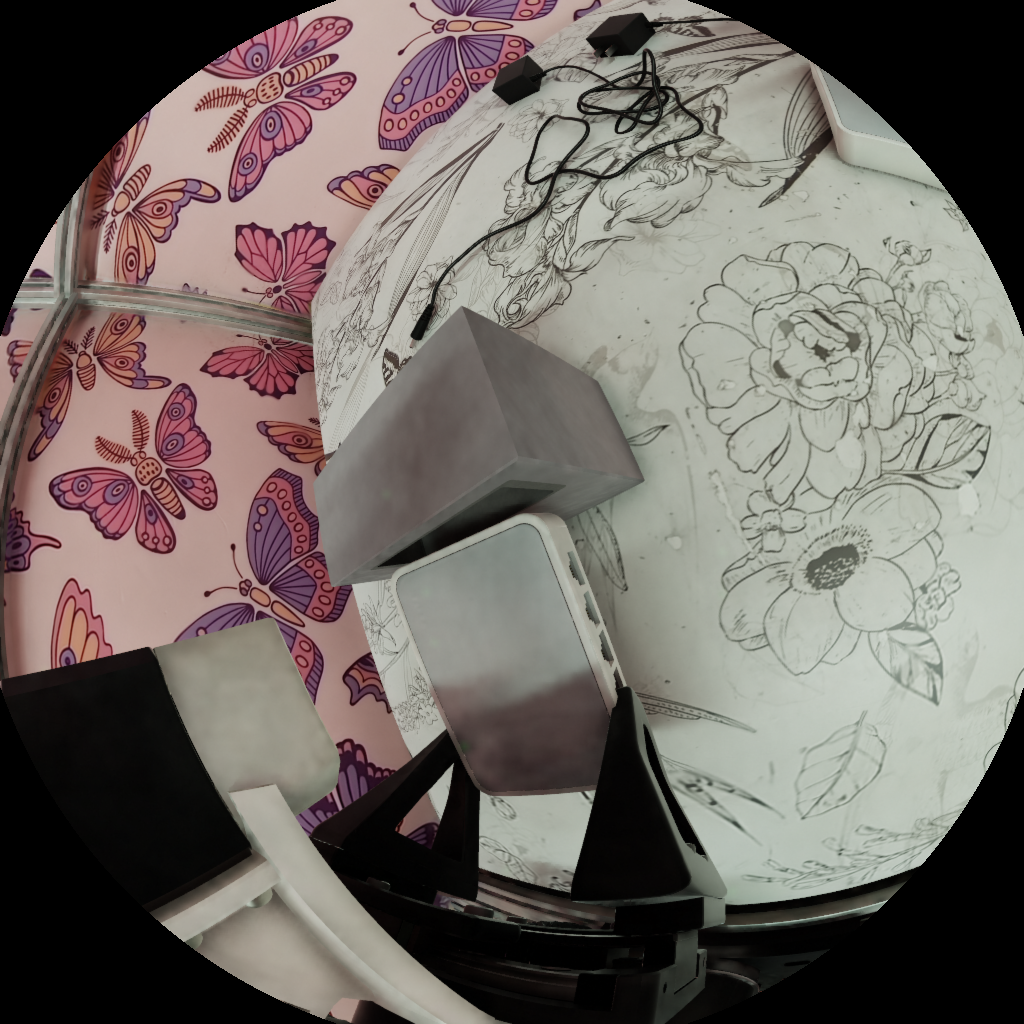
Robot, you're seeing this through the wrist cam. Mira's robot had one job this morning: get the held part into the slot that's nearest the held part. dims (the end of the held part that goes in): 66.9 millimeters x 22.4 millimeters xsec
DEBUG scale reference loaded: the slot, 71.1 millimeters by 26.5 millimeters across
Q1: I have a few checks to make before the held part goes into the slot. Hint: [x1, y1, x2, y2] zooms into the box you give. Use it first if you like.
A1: [200, 380, 700, 880]
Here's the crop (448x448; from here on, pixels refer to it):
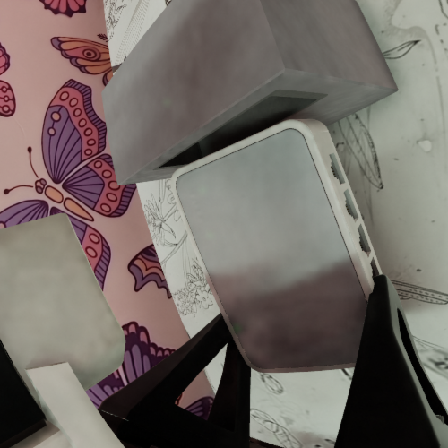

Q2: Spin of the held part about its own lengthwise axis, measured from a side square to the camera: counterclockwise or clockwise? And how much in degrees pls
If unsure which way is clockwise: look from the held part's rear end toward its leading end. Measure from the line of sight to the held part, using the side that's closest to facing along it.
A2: 30.6 degrees counterclockwise

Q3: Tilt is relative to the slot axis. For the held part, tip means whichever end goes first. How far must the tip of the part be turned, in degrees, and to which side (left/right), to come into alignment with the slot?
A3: 2.9 degrees, right

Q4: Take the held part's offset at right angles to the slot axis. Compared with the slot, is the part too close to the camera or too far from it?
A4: Too far

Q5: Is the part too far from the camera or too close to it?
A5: Too far from the camera, by 5 mm.

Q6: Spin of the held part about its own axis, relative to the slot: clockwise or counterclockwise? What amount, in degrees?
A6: 14.0 degrees clockwise

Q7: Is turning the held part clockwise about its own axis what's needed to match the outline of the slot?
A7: No

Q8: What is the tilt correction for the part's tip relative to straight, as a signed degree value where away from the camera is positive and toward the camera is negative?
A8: +4.7°

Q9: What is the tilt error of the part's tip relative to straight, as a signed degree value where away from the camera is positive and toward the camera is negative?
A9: -4.7°

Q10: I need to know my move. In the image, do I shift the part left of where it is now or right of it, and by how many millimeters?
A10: Left of it, 3 mm

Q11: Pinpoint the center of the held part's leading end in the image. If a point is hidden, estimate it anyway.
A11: (239, 145)

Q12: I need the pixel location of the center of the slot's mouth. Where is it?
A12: (229, 137)

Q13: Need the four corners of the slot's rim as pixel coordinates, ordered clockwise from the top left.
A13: (158, 167), (270, 95), (319, 99), (205, 162)

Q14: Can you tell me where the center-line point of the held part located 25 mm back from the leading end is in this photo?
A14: (261, 204)

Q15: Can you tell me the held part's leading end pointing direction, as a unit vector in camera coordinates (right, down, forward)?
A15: [-0.35, -0.92, 0.16]

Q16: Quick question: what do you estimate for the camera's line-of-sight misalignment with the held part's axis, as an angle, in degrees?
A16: 82.9

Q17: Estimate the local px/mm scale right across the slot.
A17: 2.6

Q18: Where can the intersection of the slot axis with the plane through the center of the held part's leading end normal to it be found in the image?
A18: (231, 144)

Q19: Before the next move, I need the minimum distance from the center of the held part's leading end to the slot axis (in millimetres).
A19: 6
